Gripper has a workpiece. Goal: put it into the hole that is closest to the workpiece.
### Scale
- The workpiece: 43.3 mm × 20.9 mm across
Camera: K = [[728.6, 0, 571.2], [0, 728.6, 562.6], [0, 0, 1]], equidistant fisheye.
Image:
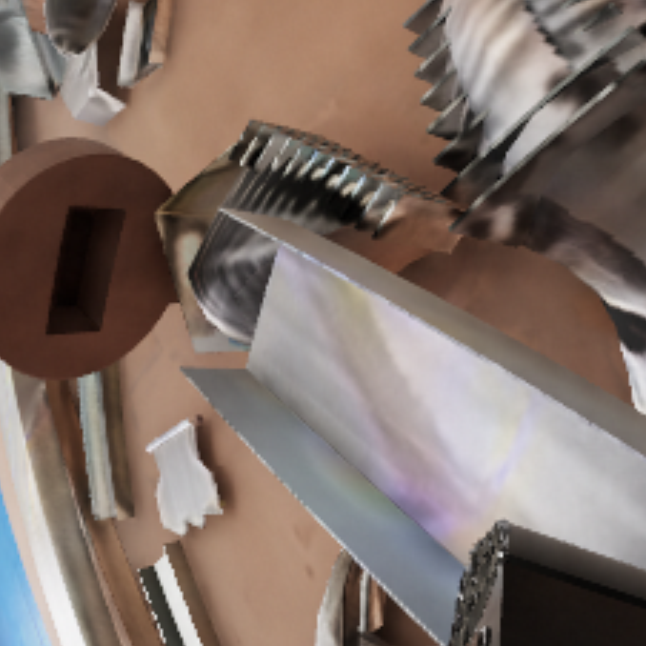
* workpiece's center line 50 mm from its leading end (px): (321, 361)
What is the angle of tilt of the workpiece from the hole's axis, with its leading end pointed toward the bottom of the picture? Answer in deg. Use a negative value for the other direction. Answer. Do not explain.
+9
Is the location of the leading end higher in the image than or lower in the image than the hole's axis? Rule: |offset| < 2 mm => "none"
higher
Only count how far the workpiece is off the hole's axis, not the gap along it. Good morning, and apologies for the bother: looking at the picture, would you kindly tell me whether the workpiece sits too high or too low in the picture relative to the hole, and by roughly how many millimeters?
Too high, by 8 mm
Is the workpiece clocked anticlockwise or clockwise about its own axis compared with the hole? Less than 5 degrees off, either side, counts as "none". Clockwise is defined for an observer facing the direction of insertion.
none
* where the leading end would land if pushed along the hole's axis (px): (123, 217)
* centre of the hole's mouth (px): (84, 271)
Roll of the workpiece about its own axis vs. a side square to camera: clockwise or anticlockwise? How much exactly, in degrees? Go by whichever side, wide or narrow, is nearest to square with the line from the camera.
anticlockwise, 27 degrees
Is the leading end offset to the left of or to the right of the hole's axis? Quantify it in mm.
right, 20 mm
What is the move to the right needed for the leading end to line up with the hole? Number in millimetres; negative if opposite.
-20
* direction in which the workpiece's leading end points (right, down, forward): [-0.70, -0.55, 0.46]
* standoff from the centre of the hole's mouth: 75 mm
